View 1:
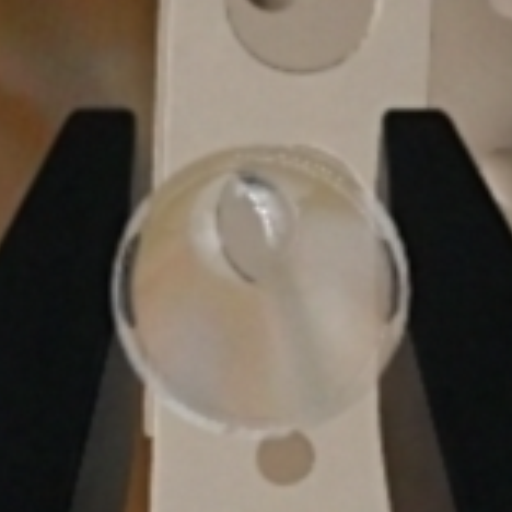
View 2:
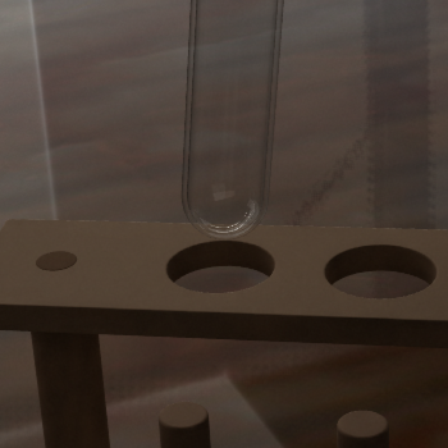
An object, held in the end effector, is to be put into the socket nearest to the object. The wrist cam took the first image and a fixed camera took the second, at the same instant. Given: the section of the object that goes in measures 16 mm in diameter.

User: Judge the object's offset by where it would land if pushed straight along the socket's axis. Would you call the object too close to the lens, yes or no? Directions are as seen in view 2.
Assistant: No
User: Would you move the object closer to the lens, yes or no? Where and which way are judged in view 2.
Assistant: Yes
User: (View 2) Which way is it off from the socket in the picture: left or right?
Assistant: Right
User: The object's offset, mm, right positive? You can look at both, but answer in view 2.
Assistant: 0.7 mm
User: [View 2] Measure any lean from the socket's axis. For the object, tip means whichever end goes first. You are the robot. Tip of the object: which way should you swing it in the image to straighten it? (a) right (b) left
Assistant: a
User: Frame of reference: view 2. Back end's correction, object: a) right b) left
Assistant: b
